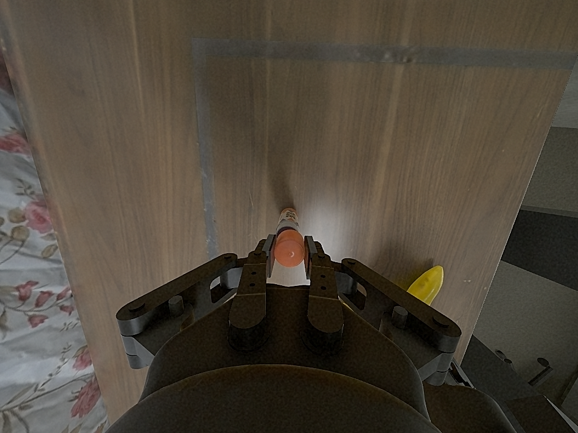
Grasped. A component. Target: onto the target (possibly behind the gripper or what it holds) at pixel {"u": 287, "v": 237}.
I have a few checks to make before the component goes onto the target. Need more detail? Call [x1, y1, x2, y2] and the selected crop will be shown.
[230, 180, 330, 280]
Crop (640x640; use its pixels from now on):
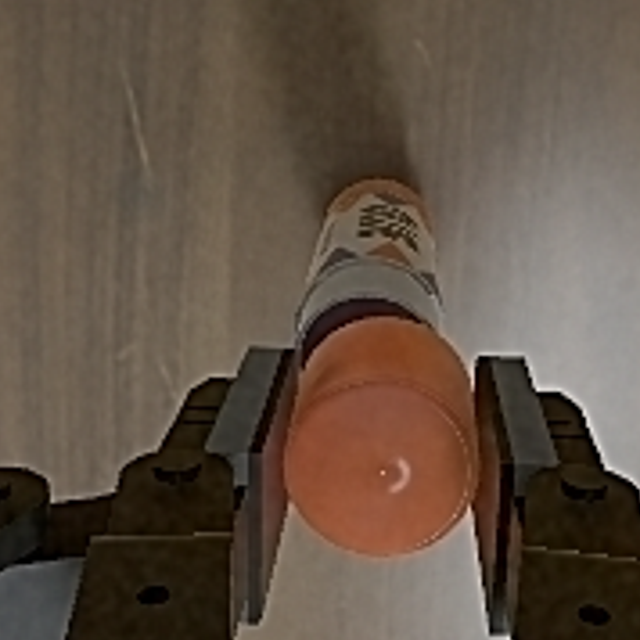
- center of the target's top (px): [367, 364]
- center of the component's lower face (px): [385, 400]
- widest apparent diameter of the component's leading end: 176 px
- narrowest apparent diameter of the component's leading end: 163 px
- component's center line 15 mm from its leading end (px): [382, 441]
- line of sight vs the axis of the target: 20°
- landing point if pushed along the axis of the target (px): [386, 376]

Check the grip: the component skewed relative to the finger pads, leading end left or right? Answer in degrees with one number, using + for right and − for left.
0

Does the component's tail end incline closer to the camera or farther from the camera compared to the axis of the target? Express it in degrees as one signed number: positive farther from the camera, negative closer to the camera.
0

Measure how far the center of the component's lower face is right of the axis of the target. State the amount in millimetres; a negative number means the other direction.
3.2

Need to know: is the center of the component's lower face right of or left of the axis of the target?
right
